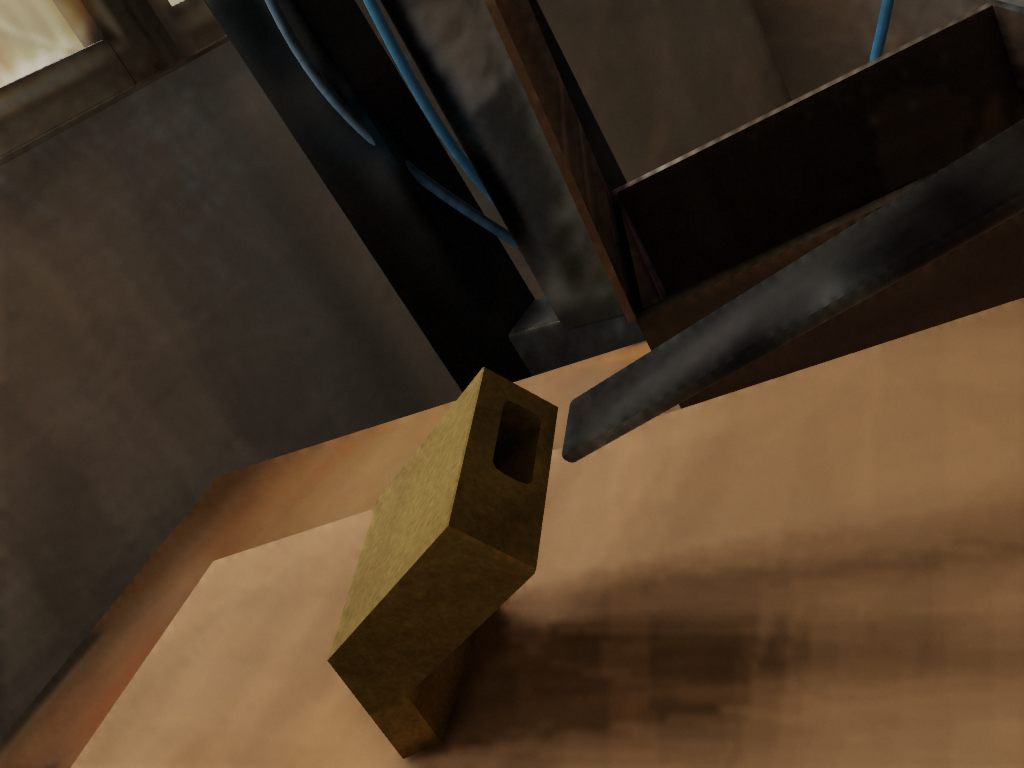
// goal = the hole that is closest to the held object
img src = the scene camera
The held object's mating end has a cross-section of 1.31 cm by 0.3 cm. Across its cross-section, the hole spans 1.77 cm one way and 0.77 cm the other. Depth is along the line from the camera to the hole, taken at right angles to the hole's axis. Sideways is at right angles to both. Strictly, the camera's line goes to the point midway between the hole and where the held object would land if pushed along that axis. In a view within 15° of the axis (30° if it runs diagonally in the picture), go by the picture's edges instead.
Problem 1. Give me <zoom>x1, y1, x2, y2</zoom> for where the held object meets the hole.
<zoom>480, 230, 800, 550</zoom>
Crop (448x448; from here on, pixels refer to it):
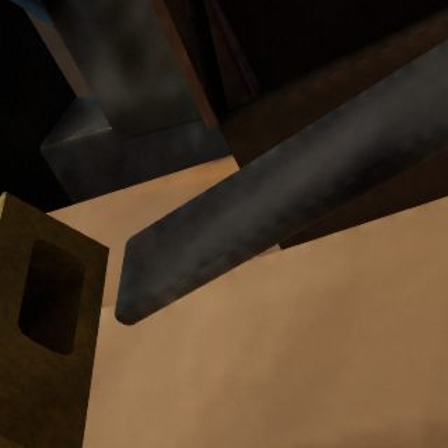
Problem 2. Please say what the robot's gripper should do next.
Swing the held object's back end 12° left and 6° away from the camera, pivoting on its leading end. Turn it 4° clockwise, as seen from its back end. Shift the held object 6 mm left and 8 mm towards the camera. Then push it straight in.
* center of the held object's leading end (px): [125, 283]
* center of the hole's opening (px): [52, 295]
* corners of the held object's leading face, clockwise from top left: [123, 238], [140, 249], [128, 331], [110, 320]
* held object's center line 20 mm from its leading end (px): [237, 217]
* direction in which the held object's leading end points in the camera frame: [-0.61, 0.42, 0.67]
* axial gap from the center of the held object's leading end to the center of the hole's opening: 3 mm
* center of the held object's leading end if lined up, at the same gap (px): [63, 283]
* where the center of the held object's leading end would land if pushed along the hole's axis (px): [114, 295]
